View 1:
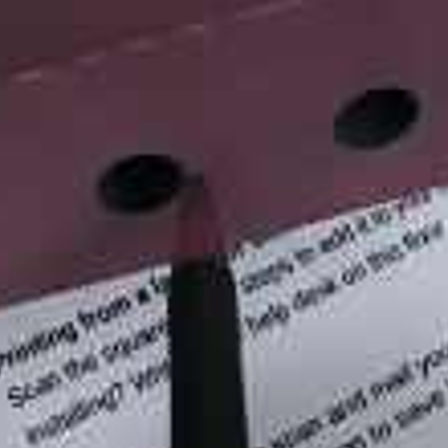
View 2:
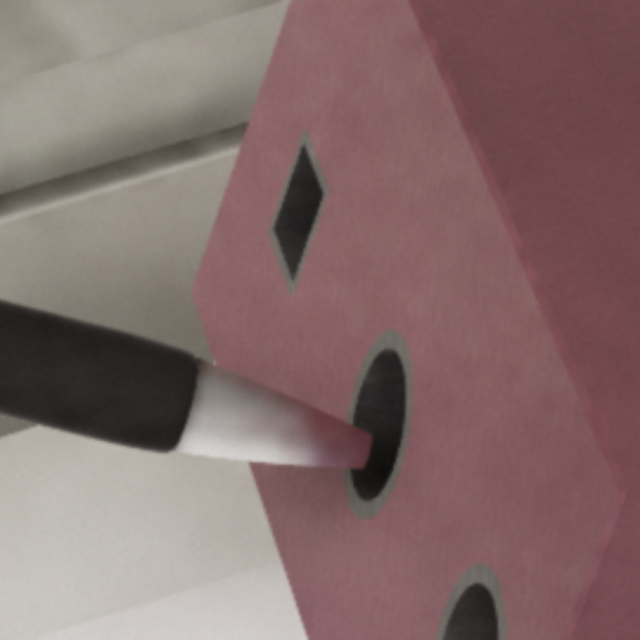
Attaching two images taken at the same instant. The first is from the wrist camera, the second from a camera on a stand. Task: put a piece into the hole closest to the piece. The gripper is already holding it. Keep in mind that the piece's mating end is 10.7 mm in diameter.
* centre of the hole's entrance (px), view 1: [140, 184]
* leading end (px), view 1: [196, 179]
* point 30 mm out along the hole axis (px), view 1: [177, 337]
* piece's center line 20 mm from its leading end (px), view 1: [201, 285]
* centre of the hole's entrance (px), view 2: [377, 424]
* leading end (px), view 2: [366, 451]
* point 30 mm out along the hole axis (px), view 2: [85, 377]
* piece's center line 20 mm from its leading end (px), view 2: [165, 399]
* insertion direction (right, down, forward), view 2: [0.96, 0.16, 0.25]
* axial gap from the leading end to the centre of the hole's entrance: 4 mm
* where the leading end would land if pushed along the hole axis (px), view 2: [404, 457]
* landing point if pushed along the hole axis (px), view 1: [191, 162]

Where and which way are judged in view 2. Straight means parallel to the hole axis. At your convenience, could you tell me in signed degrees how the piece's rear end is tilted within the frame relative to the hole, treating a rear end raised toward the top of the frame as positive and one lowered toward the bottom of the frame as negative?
+5°

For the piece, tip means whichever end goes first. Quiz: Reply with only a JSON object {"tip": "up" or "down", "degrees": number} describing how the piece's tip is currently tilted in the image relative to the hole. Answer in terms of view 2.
{"tip": "down", "degrees": 5}

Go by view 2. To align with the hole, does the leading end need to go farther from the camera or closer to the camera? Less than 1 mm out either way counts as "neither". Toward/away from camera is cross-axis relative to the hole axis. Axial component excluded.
farther

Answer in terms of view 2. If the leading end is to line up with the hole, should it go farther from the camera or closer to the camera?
farther

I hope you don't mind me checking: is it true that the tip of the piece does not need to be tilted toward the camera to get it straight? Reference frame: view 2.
Yes

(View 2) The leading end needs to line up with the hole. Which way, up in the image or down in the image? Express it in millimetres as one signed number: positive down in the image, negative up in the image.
-3
